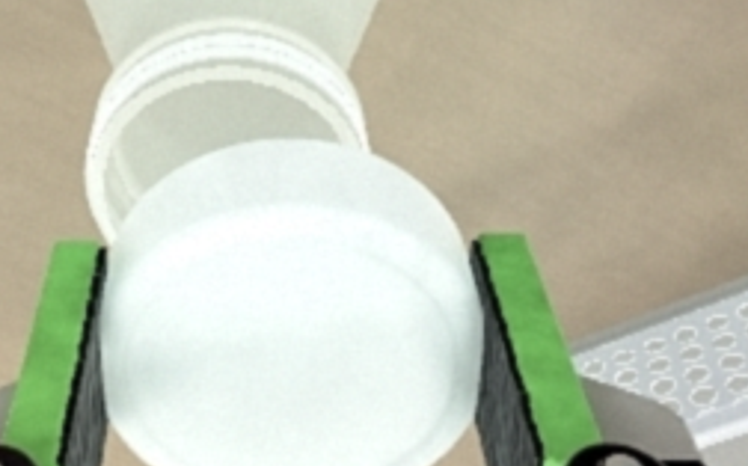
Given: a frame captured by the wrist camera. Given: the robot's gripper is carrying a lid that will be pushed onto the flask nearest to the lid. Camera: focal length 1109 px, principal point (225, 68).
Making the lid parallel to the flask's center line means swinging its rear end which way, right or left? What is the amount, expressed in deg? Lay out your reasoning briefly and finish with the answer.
Leading end at (286, 289)
10 mm back along its center line: (288, 334)
If it were straight, that would be at (289, 332)
The difference has a component of 0.7 px left
At about 7.03 px/mm, that's 0.7 / 7.03 = 0.1 mm
Its rear end leans asin(0.1 / 10) = 1° that way, so its leading end points right
Answer: right, 1 degree
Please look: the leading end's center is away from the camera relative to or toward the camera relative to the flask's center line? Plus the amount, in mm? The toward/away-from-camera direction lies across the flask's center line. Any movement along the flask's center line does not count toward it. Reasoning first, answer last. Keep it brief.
Leading end at (286, 289), flask at (230, 192)
Gap along the axis ≈ 18.6 mm
Pushed straight on, it lands at (282, 220)
Its miss has a component of 29.0 px away from the camera
Scale that way ≈ 5.14 px/mm
Offset = 29.0 / 5.14 = 5.6 mm
Answer: away, 5.6 mm
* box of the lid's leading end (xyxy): [106, 135, 468, 421]
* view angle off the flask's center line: 32 degrees
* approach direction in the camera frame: [0.01, -0.44, 0.90]
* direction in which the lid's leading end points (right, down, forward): [0.02, -0.46, 0.89]
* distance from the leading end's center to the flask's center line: 10.1 mm
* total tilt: 2 degrees
